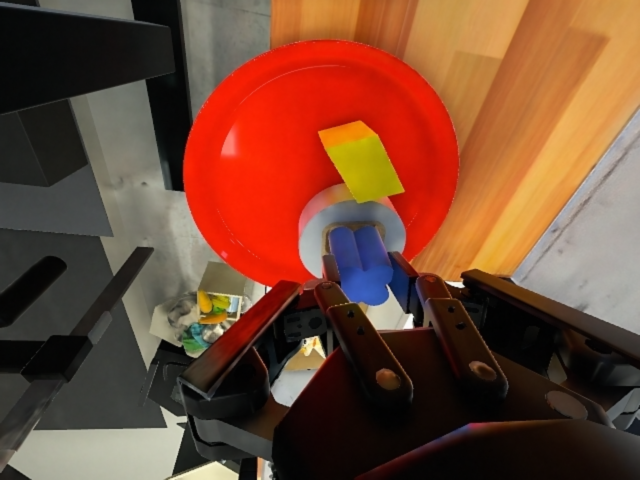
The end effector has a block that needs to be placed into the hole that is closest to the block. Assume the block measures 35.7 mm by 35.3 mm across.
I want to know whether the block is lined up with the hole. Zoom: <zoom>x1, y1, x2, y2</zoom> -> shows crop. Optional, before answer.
<zoom>280, 170, 420, 310</zoom>
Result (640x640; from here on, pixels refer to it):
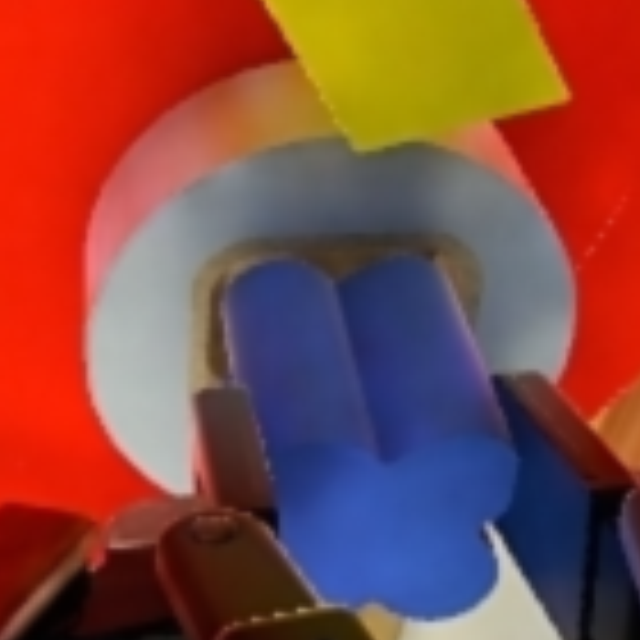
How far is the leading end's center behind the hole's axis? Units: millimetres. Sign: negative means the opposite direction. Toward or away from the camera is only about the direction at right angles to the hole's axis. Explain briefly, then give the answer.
Leading end at (331, 350), hole at (331, 354)
Gap along the axis ≈ 3.4 mm
Pushed straight in, it lands at (328, 337)
Its miss has a component of 18.0 px toward the viewer
Scale that way ≈ 4.87 px/mm
Offset = 18.0 / 4.87 = 3.7 mm
Final answer: -3.7
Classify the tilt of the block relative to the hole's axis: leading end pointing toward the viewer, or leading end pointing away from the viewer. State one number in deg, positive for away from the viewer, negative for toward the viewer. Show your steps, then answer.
Leading end at (331, 350)
30 mm back along its center line: (366, 486)
If it were straight, that would be at (367, 484)
The difference has a component of 2.3 px away from the viewer
At about 5.17 px/mm, that's 2.3 / 5.17 = 0.4 mm
Its tail end leans asin(0.4 / 30) = 1° that way, so its leading end points toward the viewer
Final answer: -1
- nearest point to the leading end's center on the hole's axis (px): (335, 368)
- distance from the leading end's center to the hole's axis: 3.7 mm
